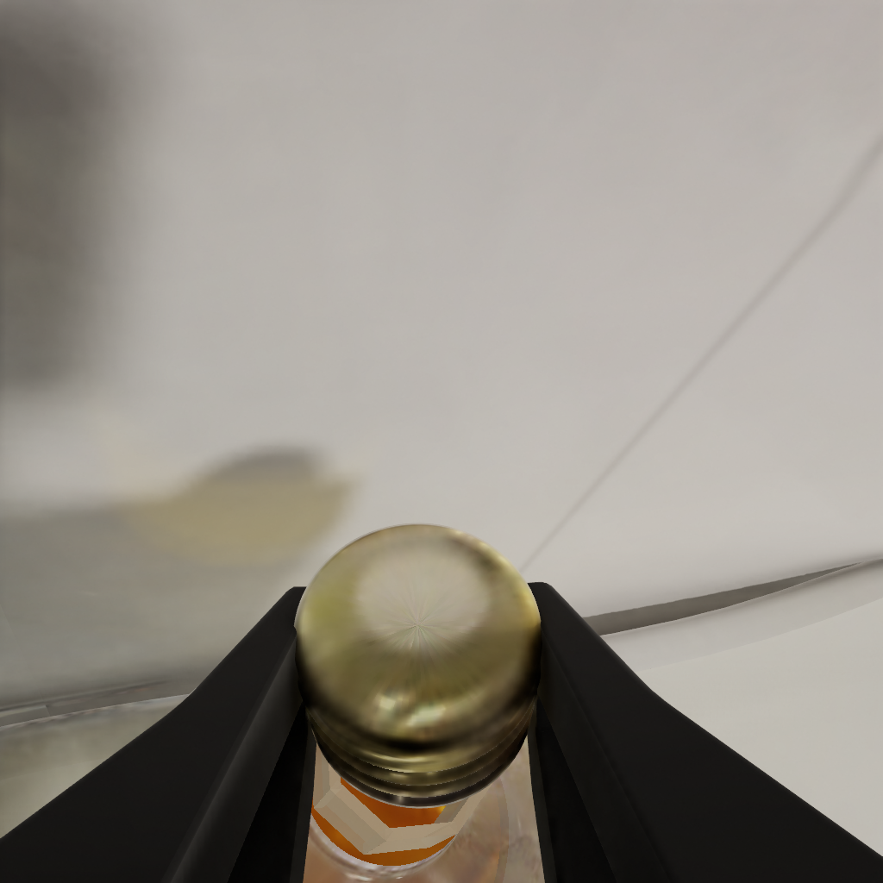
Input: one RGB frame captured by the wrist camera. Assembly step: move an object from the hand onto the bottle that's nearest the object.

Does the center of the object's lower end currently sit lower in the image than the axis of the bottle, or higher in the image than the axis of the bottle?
higher
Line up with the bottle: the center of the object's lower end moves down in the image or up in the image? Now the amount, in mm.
5.9 mm down
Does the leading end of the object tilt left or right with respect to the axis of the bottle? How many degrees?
13° right
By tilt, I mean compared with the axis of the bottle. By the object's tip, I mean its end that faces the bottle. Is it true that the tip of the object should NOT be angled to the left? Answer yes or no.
no
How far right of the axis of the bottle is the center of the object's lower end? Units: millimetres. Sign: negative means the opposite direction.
-0.2
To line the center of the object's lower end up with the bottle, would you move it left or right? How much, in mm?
0.2 mm right
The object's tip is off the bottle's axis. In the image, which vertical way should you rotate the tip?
Up
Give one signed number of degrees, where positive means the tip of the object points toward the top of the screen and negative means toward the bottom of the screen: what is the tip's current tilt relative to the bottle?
-5
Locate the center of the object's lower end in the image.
[420, 689]
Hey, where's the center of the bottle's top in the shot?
[413, 745]
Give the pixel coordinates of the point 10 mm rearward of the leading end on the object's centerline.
[421, 659]
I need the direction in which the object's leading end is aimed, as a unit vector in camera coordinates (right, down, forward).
[-0.03, 0.59, 0.80]
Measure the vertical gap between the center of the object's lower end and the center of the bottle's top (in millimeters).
4.5
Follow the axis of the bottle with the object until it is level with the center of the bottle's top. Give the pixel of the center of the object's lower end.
[412, 699]
